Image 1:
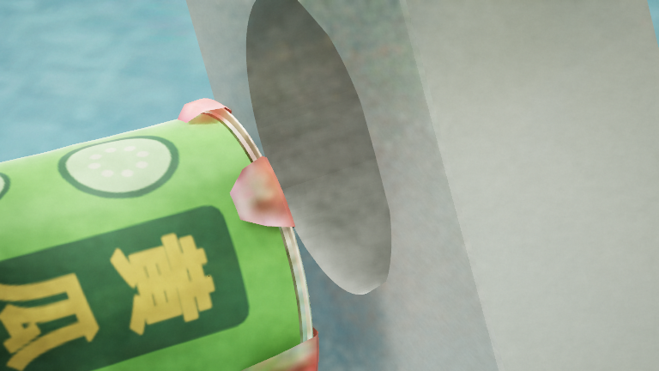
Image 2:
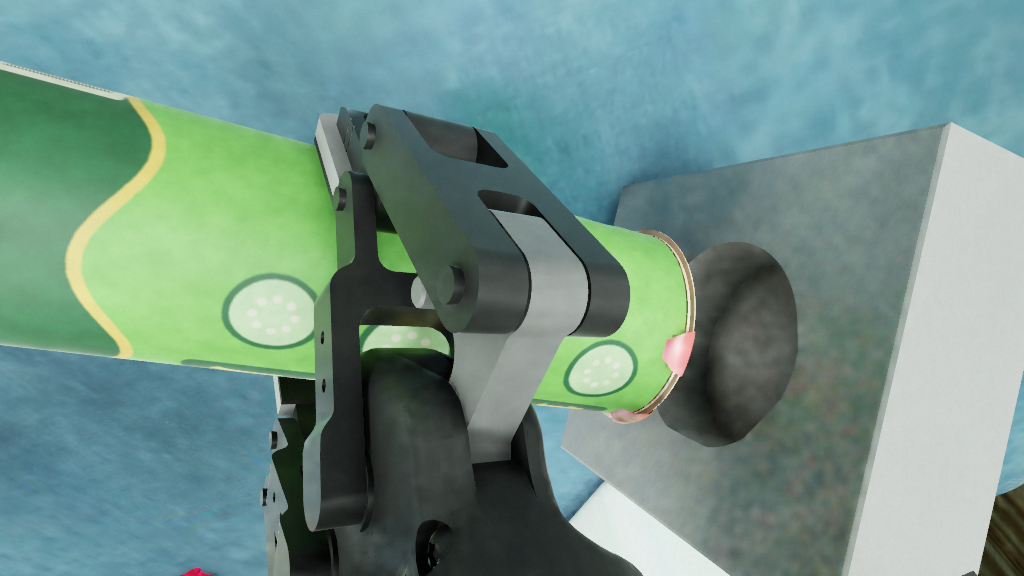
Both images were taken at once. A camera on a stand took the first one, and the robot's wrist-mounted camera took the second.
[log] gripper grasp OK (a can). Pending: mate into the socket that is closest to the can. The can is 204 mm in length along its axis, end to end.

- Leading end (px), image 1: x=247, y=258
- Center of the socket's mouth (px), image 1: x=313, y=145
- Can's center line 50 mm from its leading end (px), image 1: x=21, y=323
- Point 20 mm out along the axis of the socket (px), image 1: x=229, y=172
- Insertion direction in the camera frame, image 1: [0.89, -0.30, 0.33]
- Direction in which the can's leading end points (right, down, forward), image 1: [0.89, -0.24, 0.39]
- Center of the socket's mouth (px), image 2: x=712, y=343
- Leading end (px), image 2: x=628, y=326
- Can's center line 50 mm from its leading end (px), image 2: x=502, y=302
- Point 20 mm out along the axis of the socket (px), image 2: x=664, y=331
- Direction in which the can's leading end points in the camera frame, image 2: [0.90, 0.18, 0.40]
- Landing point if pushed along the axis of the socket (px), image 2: x=678, y=338
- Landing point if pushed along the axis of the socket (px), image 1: x=338, y=226

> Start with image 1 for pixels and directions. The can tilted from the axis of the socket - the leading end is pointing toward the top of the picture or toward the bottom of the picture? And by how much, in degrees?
Down, 3°

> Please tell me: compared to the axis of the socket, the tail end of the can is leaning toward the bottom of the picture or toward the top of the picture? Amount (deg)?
Up, 3°

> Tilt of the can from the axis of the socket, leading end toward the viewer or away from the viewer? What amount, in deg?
Away, 3°

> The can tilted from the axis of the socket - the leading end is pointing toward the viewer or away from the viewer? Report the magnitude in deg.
Away, 3°
